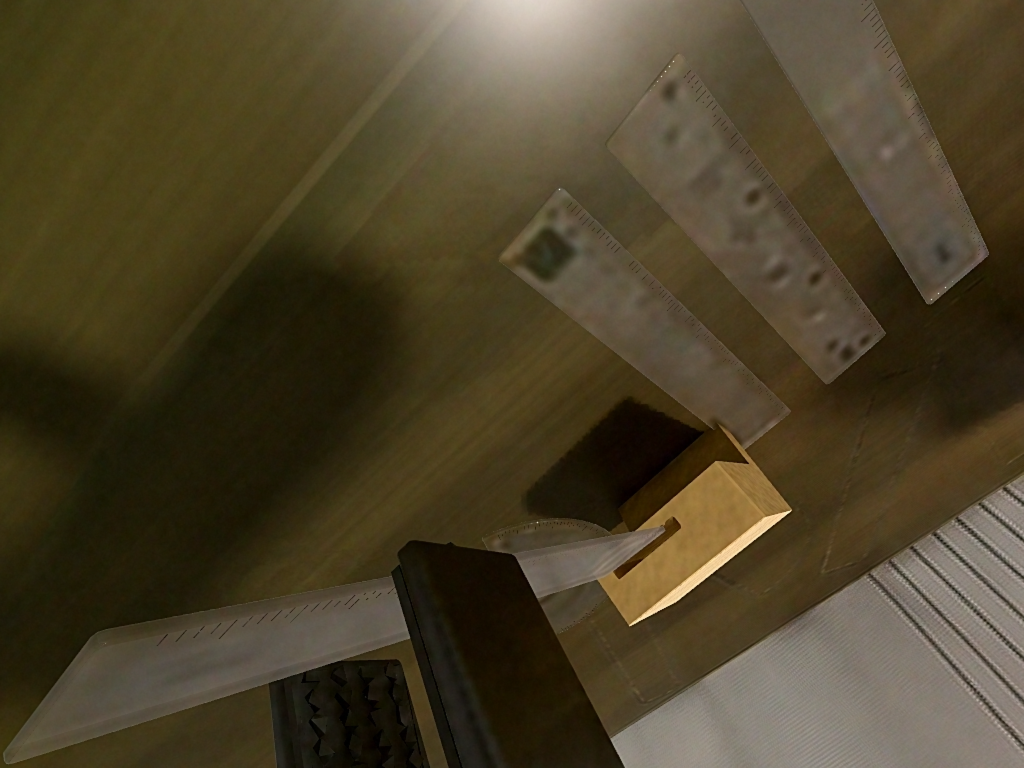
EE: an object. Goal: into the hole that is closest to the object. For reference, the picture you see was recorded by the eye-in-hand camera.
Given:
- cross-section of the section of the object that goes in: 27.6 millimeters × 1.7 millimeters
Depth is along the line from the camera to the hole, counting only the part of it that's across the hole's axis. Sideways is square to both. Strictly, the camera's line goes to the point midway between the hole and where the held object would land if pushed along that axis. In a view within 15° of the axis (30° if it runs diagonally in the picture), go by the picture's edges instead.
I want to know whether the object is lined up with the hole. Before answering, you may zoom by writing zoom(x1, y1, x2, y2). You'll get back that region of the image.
zoom(510, 400, 770, 660)
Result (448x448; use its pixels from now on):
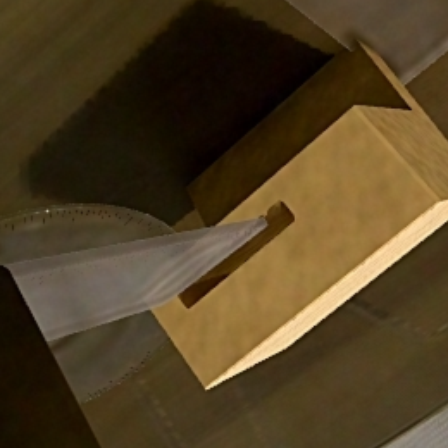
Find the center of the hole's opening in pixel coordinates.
[233, 255]
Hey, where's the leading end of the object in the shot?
[214, 261]
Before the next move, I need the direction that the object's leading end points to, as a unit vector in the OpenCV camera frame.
[0.57, 0.13, 0.81]
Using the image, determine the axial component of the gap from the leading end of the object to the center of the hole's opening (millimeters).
15 mm
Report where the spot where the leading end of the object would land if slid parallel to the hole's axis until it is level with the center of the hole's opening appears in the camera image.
[242, 254]
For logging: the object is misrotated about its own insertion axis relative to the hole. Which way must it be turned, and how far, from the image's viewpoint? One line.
counterclockwise 3 degrees
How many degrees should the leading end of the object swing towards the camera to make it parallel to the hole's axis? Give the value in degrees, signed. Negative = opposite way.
-1
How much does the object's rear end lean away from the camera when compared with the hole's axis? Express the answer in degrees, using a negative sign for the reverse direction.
1
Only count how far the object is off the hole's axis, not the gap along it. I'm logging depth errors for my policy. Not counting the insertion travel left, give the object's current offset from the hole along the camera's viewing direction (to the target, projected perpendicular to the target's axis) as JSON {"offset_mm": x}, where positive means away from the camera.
{"offset_mm": -2}
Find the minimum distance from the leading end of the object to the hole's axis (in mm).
2 mm
